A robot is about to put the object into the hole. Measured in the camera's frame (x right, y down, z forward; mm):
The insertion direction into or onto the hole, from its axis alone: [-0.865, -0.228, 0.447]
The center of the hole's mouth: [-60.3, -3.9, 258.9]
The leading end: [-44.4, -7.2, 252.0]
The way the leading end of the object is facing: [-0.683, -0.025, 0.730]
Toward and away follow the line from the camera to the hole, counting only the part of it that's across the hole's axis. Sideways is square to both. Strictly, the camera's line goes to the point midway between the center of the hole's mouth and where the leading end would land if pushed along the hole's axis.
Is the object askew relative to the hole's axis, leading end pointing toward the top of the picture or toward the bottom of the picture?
down
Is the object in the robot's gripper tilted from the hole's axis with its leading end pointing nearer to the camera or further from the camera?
further
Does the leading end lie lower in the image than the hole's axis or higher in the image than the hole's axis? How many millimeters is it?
7 mm higher
